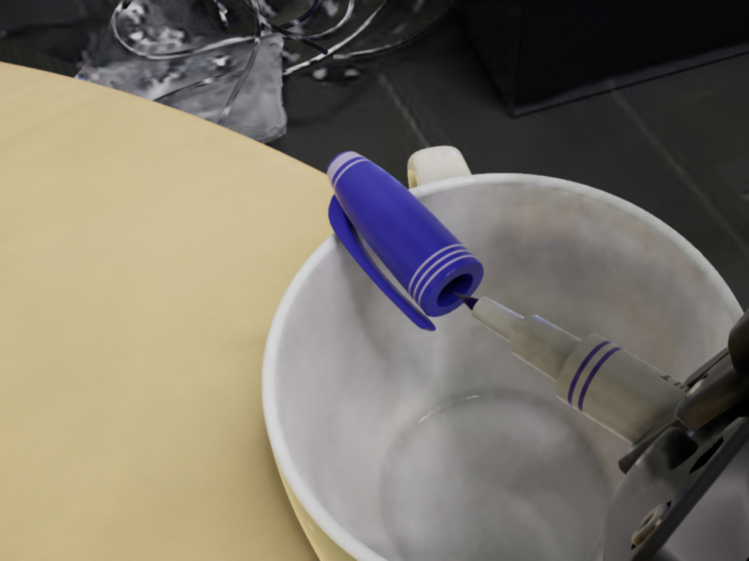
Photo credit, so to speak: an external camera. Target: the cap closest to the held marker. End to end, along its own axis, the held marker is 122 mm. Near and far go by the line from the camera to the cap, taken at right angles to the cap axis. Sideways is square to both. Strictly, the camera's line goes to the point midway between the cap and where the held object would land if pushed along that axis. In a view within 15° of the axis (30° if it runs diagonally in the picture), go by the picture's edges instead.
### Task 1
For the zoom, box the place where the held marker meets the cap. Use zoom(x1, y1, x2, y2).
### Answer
zoom(370, 190, 560, 380)
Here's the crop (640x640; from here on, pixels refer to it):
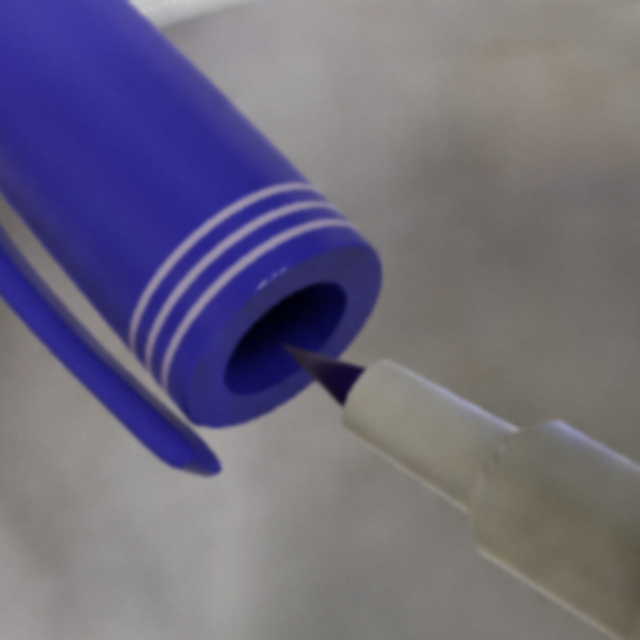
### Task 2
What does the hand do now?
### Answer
Tilt the held marker's rear end 15° to the left and 4° further from the camera, pivoting on its leading end. Shift the held marker 9 mm further from the camera. Then slide it straight in.
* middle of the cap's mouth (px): (285, 338)
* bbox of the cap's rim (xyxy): [223, 282, 345, 395]
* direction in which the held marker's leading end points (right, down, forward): [-0.71, -0.45, 0.54]
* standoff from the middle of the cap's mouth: 4 mm
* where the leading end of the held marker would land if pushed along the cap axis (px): (240, 300)
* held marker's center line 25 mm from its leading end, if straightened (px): (512, 601)
